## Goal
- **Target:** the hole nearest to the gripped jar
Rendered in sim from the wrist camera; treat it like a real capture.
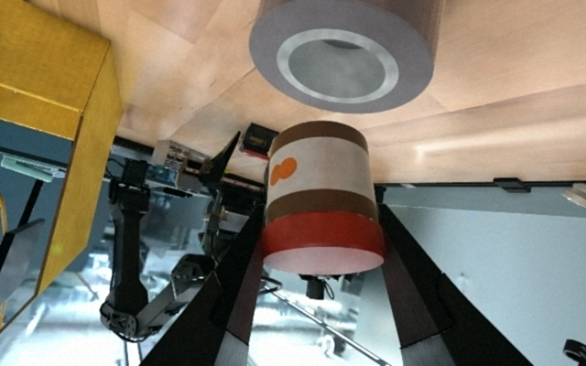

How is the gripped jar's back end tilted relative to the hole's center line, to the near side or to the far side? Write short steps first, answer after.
If it were straight, the gripped jar would be seen about 73° from end-on
It's seen about 55° from end-on
Its back end leans 73 - 55 = 18° to the near side, so its leading end points to the far side
=> near side

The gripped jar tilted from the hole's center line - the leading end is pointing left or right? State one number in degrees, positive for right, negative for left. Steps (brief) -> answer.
Leading end at (318, 149)
50 mm back along its center line: (322, 258)
If it were straight, that would be at (293, 257)
The difference has a component of 26.2 px right
At about 2.48 px/mm, that's 26.2 / 2.48 = 10.6 mm
Its back end leans asin(10.6 / 50) = 12° that way, so its leading end points left
=> -12

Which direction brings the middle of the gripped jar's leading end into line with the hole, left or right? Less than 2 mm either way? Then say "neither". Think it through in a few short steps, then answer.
Leading end at (318, 149), hole at (335, 73)
Gap along the axis ≈ 39.3 mm
Pushed straight in, it lands at (335, 73)
Its miss has a component of 0.7 px right
Scale that way ≈ 2.06 px/mm
Offset = 0.7 / 2.06 = 0.3 mm
=> neither
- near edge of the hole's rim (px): (342, 40)
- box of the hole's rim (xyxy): [288, 39, 385, 98]
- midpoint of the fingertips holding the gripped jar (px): (320, 204)
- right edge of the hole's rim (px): (383, 83)
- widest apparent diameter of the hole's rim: 98 px
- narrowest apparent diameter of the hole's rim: 57 px
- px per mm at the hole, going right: 2.1
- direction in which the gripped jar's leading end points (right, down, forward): [0.02, -0.88, 0.48]
